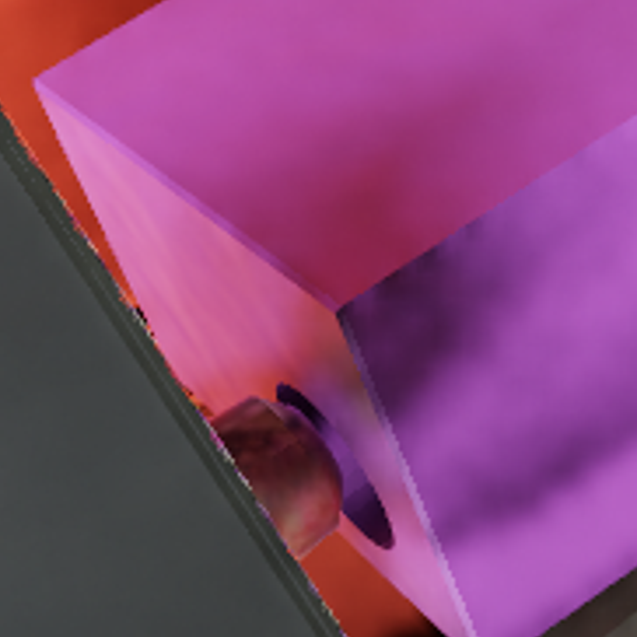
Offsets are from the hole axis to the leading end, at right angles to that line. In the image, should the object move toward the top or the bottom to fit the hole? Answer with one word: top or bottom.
bottom

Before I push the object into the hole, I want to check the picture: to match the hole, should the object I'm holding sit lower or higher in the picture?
lower

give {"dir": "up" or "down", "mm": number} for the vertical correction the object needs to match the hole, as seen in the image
{"dir": "down", "mm": 2}

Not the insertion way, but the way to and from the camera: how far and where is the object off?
2 mm too close to the camera
